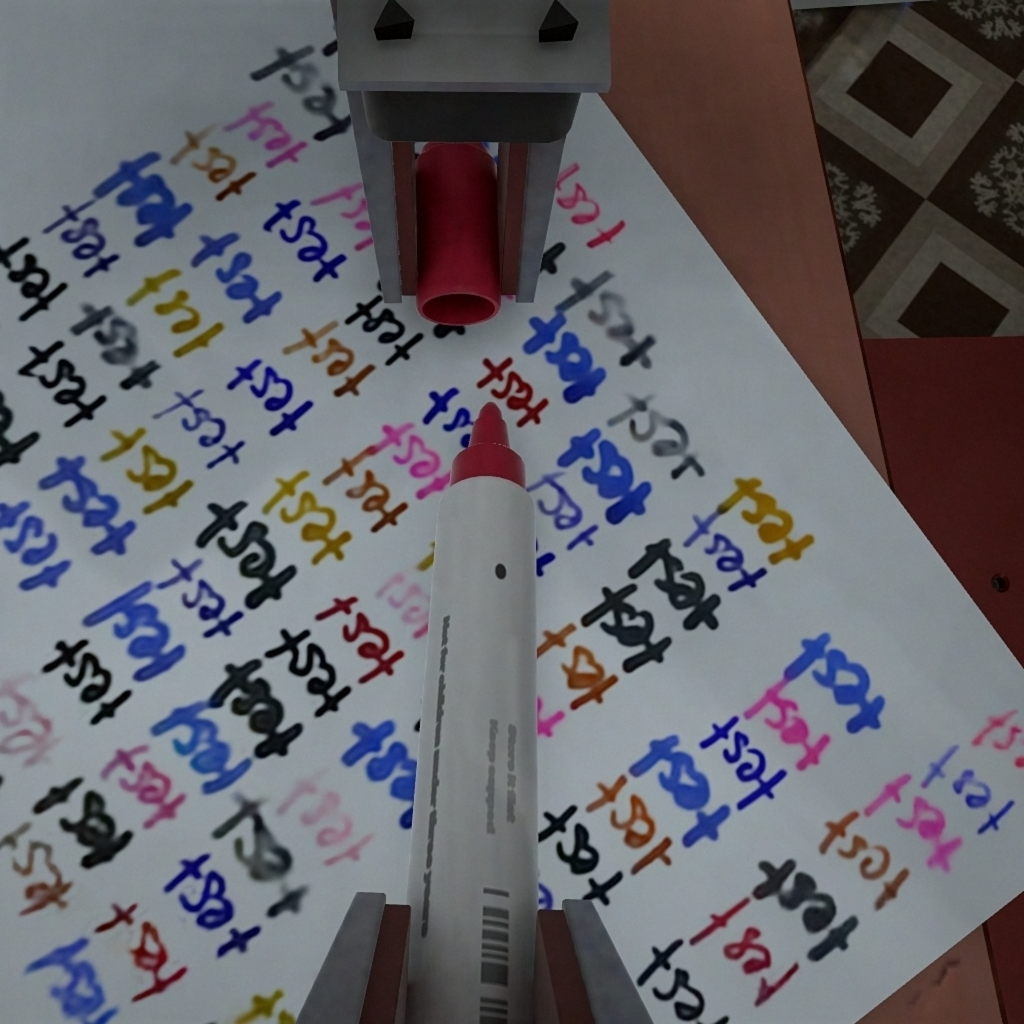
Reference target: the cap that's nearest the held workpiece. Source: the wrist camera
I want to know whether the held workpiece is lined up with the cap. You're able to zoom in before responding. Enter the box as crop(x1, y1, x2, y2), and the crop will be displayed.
crop(320, 230, 670, 580)
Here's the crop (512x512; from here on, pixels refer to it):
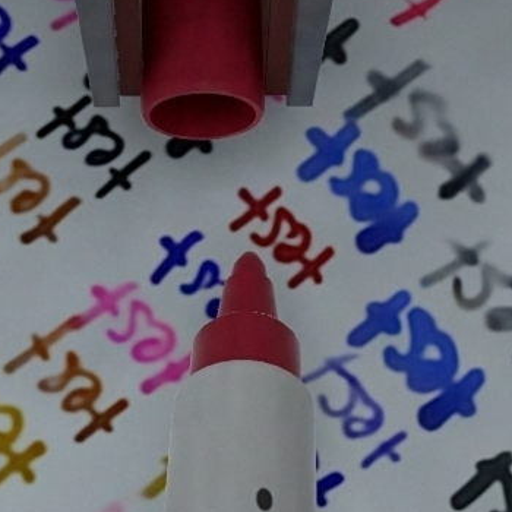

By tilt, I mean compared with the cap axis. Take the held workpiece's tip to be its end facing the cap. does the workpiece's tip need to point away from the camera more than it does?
no

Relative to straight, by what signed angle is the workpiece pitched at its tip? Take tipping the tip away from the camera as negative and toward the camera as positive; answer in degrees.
-30°

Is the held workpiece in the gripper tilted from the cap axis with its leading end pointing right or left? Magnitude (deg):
3 degrees right

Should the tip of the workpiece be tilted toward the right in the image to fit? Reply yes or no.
no

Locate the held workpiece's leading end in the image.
[250, 253]

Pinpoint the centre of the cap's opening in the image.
[202, 116]

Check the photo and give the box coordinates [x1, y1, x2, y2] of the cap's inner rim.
[149, 93, 256, 137]

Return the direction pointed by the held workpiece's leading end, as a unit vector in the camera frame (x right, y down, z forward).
[0.01, -0.74, 0.67]

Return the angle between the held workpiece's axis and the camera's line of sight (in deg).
41

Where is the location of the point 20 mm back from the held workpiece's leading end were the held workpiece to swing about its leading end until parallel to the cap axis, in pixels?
[255, 405]

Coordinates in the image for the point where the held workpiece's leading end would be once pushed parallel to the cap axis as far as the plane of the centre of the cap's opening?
[245, 114]
